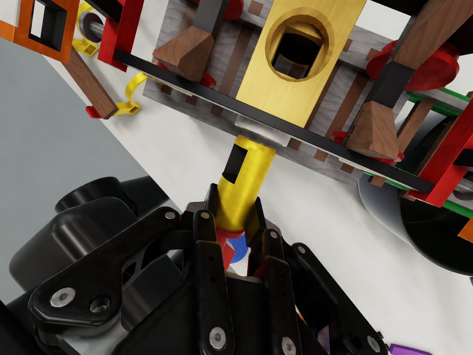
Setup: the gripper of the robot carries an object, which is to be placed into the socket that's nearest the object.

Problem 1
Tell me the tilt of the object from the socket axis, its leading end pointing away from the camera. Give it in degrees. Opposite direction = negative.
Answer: -2

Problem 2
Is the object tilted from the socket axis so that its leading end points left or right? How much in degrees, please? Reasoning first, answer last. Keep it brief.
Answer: Leading end at [257, 141]
50 mm back along its center line: [233, 201]
If it were straight, that would be at [231, 201]
The difference has a component of 1.8 px right
At about 1.26 px/mm, that's 1.8 / 1.26 = 1.4 mm
Its back end leans asin(1.4 / 50) = 2° that way, so its leading end points left
=> 2° left
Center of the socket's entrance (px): [260, 135]
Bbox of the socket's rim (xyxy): [238, 125, 282, 144]
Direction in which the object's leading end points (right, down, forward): [0.36, -0.89, -0.27]
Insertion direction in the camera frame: [0.39, -0.89, -0.24]
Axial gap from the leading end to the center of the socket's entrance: 5.0 mm
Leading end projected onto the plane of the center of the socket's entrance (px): [260, 135]
